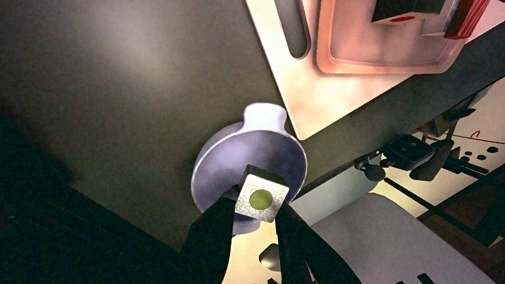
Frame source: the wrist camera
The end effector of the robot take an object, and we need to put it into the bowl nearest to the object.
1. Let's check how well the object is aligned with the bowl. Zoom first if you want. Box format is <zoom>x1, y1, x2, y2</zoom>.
<zoom>120, 74, 330, 284</zoom>
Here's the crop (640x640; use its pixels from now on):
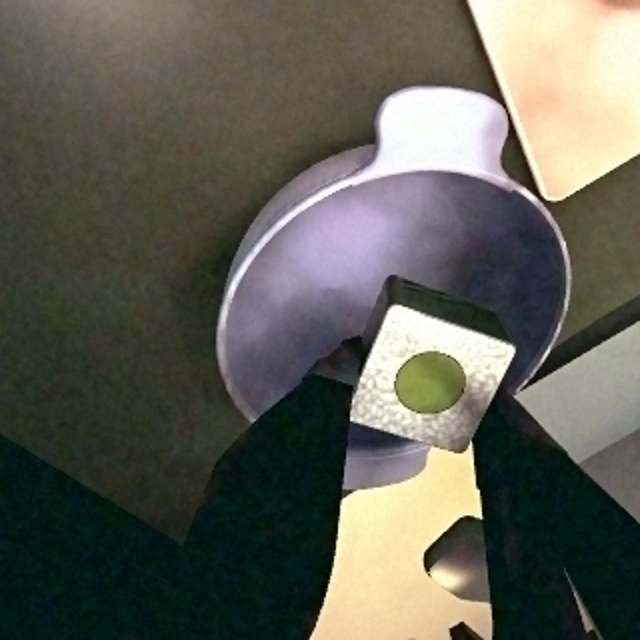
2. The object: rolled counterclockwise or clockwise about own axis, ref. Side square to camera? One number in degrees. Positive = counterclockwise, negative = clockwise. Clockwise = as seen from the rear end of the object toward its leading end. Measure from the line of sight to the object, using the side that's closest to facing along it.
-33
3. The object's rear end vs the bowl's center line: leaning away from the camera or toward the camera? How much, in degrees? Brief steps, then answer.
If it were straight, the object would be seen about 46° from end-on
It's seen about 31° from end-on
Its rear end leans 46 - 31 = 15° toward the camera, so its leading end points away from the camera
Final answer: toward, 15°
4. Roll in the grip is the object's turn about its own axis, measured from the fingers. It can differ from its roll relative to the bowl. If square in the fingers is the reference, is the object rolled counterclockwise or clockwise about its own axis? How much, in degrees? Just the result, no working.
clockwise, 1°
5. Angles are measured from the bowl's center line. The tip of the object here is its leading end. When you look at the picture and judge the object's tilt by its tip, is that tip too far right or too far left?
The tip is too far right.
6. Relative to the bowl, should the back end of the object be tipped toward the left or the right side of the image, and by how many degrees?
Toward the right side, 7 degrees
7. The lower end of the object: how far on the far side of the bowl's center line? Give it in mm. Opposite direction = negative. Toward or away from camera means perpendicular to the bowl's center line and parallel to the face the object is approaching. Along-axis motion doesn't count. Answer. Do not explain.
-1.4
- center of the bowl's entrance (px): [410, 334]
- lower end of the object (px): [420, 342]
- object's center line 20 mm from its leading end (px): [429, 380]
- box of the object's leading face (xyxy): [344, 271, 497, 406]
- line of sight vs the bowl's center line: 44°
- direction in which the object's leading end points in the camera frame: [-0.08, -0.25, 0.97]
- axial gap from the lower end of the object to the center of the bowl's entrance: 6.6 mm
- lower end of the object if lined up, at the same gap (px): [416, 348]
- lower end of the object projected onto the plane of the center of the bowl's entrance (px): [414, 328]
